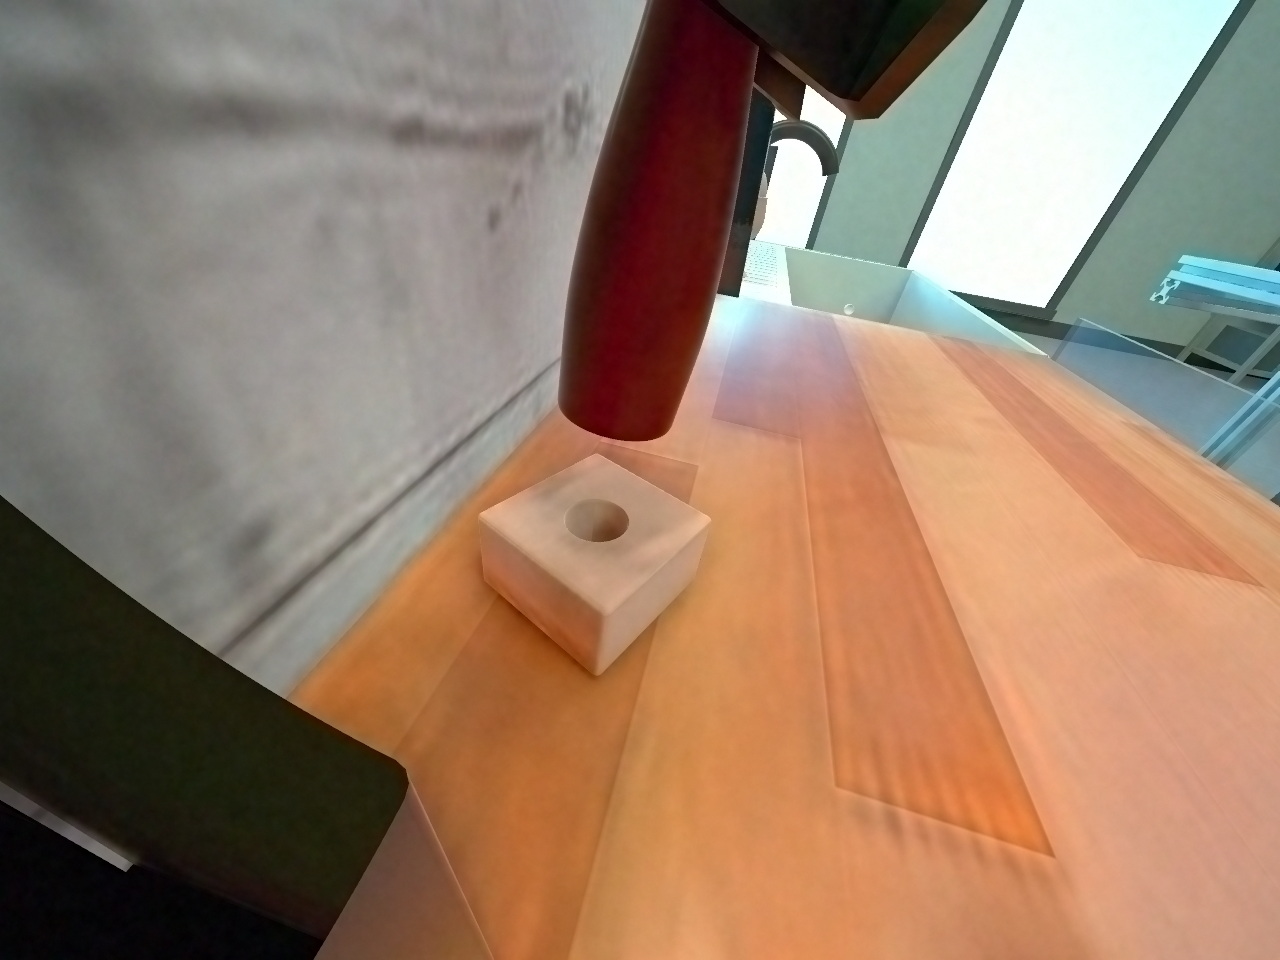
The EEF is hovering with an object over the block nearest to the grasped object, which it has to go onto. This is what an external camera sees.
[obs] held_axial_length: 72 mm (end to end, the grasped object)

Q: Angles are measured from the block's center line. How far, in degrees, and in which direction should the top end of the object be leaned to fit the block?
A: 6° to the left
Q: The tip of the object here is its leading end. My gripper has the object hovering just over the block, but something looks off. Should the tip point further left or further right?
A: Further right.
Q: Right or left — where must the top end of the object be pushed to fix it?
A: It must be pushed to the left.
